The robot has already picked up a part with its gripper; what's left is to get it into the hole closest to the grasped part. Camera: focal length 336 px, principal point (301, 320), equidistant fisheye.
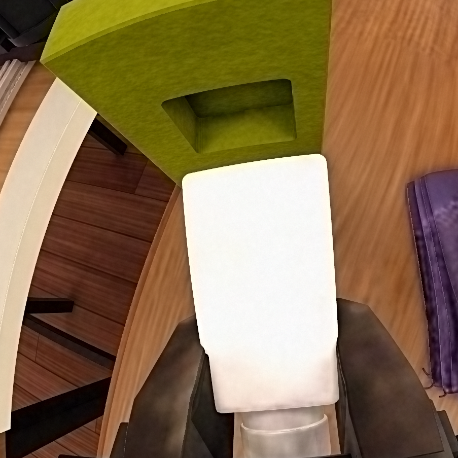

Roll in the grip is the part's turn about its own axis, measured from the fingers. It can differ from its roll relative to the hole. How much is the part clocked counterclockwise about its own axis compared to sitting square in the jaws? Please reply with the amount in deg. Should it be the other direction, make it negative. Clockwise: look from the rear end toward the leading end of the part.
+2

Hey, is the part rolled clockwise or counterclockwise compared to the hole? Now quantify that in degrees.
0°

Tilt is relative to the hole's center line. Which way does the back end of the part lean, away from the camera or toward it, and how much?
Toward the camera, 6 degrees.

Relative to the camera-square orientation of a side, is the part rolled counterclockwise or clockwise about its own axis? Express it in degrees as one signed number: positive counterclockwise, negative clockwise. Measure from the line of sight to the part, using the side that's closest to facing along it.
+7

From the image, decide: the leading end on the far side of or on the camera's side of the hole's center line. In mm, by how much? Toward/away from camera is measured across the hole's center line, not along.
camera's side, 2.1 mm

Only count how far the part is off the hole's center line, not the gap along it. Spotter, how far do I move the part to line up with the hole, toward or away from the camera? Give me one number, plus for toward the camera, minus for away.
-2.1 mm
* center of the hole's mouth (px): (236, 120)
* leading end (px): (261, 190)
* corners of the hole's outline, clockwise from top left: (158, 102), (291, 77), (297, 140), (197, 154)
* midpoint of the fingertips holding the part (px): (276, 332)
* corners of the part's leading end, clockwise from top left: (179, 172), (325, 149), (323, 207), (218, 221)
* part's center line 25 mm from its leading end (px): (269, 279)
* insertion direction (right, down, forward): [-0.09, -1.00, -0.03]
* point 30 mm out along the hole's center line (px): (240, 212)
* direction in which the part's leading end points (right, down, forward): [-0.10, -0.99, 0.08]
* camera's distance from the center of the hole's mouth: 10.6 cm
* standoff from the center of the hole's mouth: 24.7 mm
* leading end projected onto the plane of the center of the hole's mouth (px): (256, 115)
